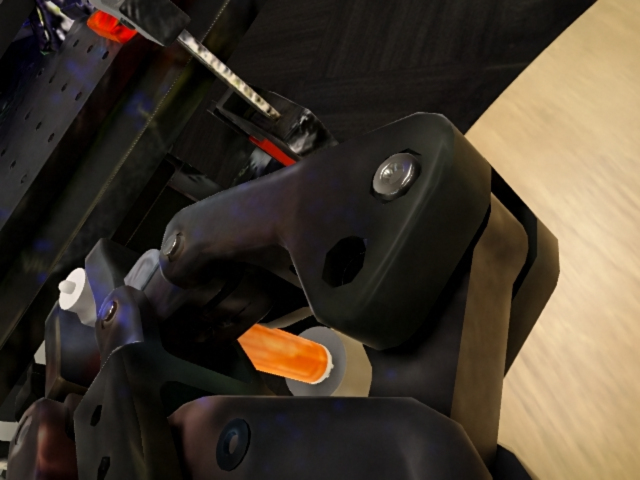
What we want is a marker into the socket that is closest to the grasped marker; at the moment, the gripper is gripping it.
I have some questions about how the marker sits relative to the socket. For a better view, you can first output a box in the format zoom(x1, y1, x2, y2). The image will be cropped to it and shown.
zoom(250, 280, 400, 430)
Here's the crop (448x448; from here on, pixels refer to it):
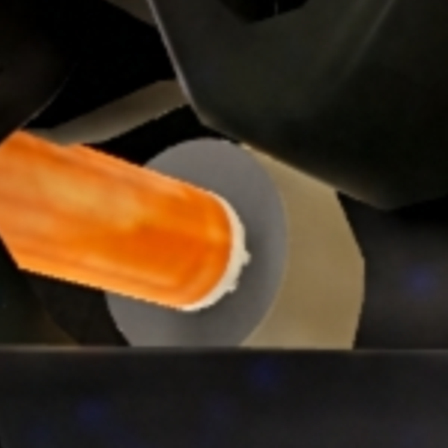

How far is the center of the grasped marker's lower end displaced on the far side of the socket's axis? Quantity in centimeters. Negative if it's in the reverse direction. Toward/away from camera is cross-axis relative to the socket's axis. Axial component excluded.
-0.5

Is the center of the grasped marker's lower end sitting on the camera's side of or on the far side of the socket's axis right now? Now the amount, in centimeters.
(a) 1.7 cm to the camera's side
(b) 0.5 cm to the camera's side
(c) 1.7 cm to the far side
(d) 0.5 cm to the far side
b

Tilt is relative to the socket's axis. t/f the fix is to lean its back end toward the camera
true

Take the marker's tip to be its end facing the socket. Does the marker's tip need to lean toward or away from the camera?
It needs to lean away from the camera.
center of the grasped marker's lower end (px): (215, 256)
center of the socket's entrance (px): (191, 249)
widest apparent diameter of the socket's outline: 127 px
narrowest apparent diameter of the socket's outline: 100 px
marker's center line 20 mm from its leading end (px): (126, 228)
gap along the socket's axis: 0.2 cm
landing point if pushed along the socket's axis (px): (221, 258)
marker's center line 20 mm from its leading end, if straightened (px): (130, 229)
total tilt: 2 deg
